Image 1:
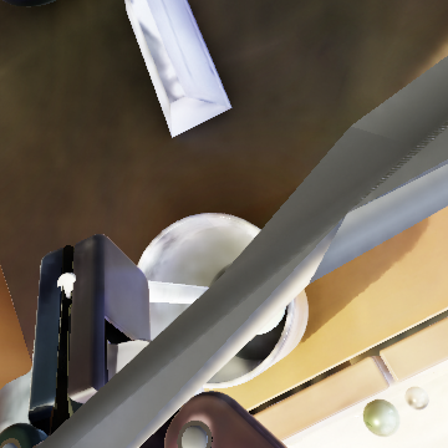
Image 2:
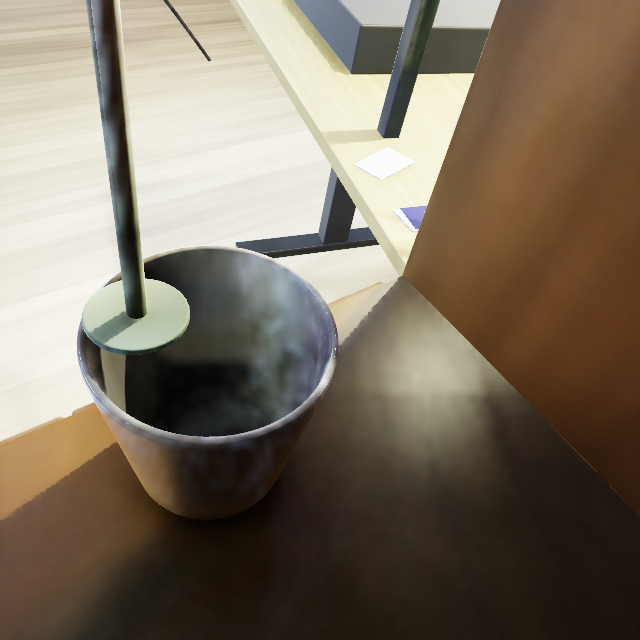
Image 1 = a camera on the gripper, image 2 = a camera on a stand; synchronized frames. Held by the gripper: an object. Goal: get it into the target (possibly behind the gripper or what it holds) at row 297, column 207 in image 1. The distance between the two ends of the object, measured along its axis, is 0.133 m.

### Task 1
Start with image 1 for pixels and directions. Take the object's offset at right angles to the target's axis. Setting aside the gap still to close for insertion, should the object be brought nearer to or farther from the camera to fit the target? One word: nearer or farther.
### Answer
farther
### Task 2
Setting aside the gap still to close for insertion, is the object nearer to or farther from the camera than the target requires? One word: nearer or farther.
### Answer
nearer
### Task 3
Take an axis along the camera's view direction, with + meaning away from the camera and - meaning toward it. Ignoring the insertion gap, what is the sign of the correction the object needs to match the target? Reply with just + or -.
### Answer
+
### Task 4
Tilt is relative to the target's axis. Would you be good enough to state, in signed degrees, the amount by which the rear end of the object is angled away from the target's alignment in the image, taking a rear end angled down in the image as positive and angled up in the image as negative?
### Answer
+3.1°
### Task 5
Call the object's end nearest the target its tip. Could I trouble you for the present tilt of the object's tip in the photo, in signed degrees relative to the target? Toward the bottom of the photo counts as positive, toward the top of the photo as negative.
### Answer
-3.1°
